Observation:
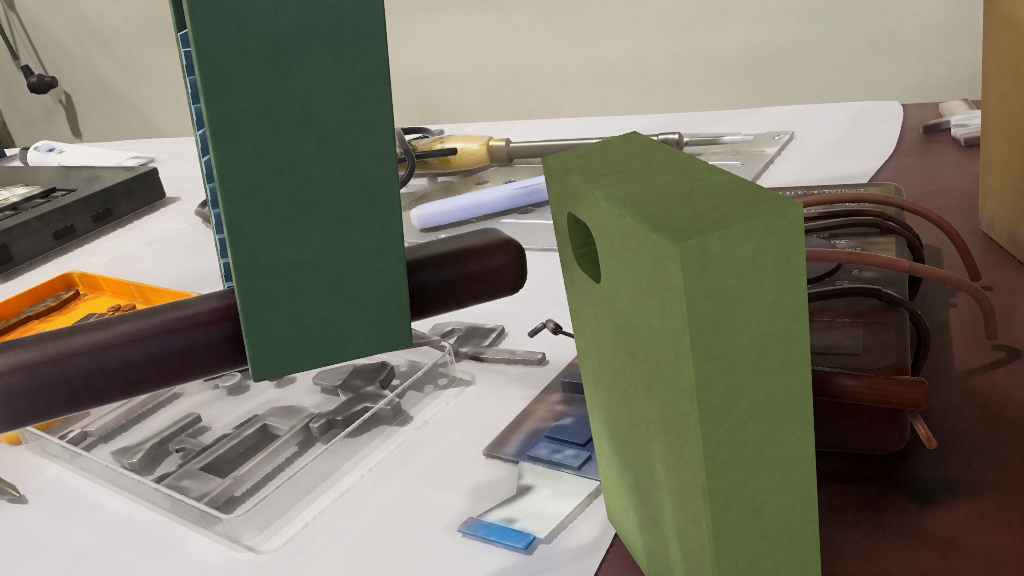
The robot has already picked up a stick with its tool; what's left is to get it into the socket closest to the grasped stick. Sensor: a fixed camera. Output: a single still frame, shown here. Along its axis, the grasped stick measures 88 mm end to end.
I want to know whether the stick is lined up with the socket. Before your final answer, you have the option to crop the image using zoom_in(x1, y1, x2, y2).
zoom_in(300, 70, 600, 370)
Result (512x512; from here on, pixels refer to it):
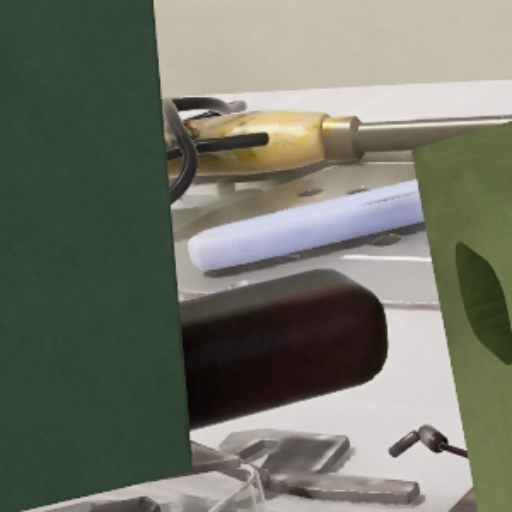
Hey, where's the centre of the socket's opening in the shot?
x=483, y=302
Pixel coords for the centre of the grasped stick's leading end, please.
x=371, y=317
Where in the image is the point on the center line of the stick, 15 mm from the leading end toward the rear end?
x=234, y=352
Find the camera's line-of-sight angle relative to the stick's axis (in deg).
68°
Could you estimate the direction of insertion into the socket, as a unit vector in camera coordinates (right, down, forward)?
[0.93, -0.30, 0.20]
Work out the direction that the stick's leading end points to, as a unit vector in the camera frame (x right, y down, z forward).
[0.90, -0.24, 0.36]
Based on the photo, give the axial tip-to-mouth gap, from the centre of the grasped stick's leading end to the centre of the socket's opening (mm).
12 mm
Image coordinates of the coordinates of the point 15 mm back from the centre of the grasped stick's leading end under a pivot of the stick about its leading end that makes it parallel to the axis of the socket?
x=231, y=360
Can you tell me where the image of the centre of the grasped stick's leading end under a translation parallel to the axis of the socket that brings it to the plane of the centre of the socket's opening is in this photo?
x=476, y=285
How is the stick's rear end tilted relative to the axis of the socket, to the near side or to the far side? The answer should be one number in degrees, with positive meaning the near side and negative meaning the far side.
9
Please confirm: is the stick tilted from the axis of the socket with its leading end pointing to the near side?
no
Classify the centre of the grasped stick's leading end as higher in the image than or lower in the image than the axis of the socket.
higher
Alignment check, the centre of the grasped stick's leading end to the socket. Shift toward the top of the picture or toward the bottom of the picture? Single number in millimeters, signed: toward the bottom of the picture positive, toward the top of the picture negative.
2
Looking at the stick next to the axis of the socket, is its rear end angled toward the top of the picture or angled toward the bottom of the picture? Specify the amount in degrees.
up, 3°
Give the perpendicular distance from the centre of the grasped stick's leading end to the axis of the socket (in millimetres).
2 mm
